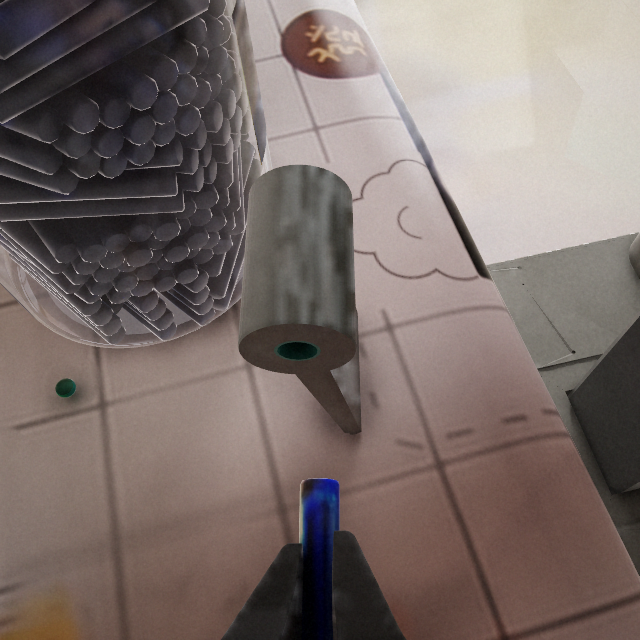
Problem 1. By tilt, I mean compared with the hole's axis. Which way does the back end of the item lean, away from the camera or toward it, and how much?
Away from the camera, 6 degrees.
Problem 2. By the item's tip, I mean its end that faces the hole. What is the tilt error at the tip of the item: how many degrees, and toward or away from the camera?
6° toward the camera
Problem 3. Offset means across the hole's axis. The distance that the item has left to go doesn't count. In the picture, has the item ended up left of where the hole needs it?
No
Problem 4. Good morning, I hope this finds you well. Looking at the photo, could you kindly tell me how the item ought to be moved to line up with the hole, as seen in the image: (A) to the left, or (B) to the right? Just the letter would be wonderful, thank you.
A
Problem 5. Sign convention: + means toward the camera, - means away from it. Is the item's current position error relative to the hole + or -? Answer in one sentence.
The error is +.
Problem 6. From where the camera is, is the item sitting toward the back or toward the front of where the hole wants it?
front
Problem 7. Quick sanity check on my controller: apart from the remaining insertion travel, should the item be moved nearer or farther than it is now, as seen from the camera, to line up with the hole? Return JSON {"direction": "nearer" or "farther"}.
{"direction": "farther"}
